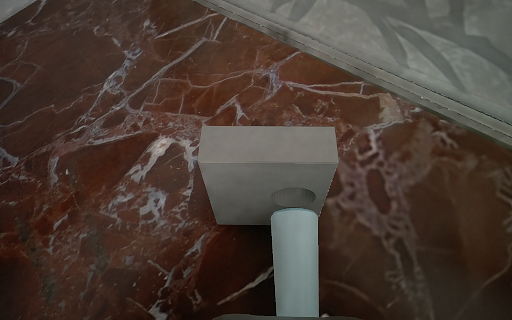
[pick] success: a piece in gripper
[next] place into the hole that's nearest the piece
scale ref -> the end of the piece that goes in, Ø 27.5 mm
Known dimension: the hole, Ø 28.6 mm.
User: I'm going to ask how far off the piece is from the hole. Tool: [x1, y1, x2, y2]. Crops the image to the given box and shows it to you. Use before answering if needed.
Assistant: [200, 140, 380, 320]
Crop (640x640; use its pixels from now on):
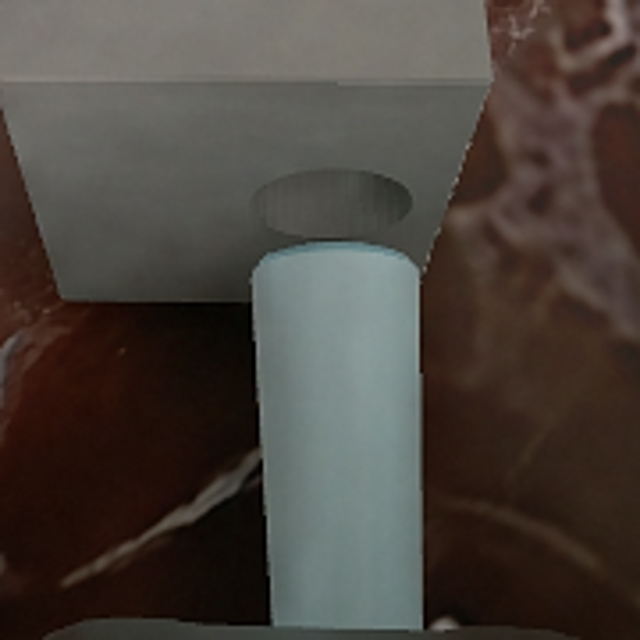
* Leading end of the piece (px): (334, 258)
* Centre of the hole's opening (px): (330, 205)
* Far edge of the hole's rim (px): (332, 238)
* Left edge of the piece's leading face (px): (257, 259)
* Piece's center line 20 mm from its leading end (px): (338, 378)
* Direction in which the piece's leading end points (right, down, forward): [0.01, -0.90, 0.44]
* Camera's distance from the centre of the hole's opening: 22.1 cm
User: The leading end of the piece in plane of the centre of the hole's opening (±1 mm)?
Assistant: No
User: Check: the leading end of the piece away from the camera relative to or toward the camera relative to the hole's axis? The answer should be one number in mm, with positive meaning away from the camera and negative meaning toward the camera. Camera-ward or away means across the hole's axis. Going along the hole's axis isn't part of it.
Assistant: -6.0
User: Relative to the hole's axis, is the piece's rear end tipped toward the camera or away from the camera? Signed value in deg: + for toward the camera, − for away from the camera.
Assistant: -6
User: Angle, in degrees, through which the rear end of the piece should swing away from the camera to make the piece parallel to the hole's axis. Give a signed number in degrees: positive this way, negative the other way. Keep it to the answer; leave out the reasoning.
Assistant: -6
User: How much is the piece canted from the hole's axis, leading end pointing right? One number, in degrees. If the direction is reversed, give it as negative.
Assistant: 0
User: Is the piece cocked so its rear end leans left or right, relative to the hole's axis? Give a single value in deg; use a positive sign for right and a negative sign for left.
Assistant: 0
